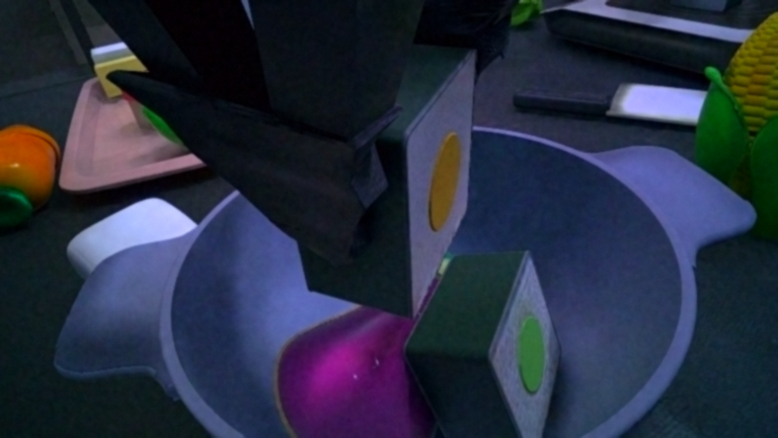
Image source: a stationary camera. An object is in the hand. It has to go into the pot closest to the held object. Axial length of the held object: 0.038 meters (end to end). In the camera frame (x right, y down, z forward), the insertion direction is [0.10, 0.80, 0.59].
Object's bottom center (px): x=395, y=248
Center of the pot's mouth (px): x=413, y=237
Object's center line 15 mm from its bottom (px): x=392, y=190
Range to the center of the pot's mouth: 11.3 cm
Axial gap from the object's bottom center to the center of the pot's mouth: 5.1 mm
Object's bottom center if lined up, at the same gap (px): x=411, y=220
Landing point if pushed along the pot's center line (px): x=398, y=265

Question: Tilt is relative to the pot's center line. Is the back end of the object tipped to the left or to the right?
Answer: right

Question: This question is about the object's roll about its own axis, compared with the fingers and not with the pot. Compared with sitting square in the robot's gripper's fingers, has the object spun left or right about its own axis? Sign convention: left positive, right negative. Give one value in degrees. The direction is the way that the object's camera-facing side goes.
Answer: -5

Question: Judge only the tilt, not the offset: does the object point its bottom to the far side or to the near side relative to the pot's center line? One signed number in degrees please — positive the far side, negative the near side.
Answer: 2

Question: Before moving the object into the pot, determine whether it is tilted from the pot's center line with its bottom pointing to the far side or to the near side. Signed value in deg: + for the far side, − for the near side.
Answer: 2

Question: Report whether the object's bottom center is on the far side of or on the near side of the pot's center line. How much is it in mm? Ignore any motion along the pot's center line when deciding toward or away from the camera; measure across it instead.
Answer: 9.4 mm to the near side
